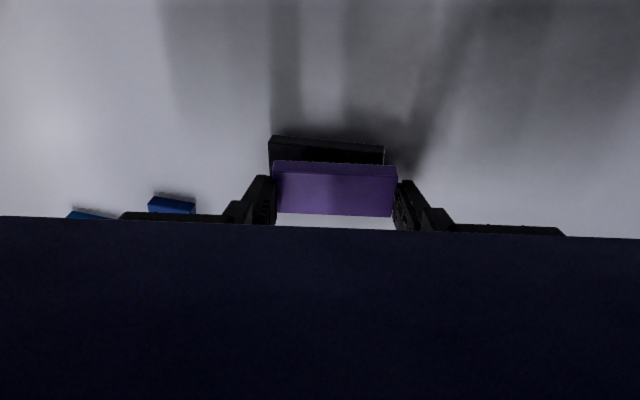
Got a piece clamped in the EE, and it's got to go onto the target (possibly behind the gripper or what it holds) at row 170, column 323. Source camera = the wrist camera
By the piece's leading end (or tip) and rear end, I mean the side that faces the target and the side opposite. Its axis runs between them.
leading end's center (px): (333, 183)
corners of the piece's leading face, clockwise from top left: (273, 158), (397, 164), (389, 206), (274, 201)
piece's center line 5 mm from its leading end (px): (333, 192)
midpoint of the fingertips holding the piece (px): (333, 198)
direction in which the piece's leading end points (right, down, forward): [0.02, -0.66, 0.75]
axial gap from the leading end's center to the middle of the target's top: 7.0 mm
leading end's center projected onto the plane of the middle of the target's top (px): (337, 173)
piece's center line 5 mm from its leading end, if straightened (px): (331, 191)
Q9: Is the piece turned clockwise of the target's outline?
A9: Yes.
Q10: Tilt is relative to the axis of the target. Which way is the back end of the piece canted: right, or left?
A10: It's canted right.
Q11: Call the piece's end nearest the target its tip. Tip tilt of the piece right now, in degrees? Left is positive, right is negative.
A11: +11°
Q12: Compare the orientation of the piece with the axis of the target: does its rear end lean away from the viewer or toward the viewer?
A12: away
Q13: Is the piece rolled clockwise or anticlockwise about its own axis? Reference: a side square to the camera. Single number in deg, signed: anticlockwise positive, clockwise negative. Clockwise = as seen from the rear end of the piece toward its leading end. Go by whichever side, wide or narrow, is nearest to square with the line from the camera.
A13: -3
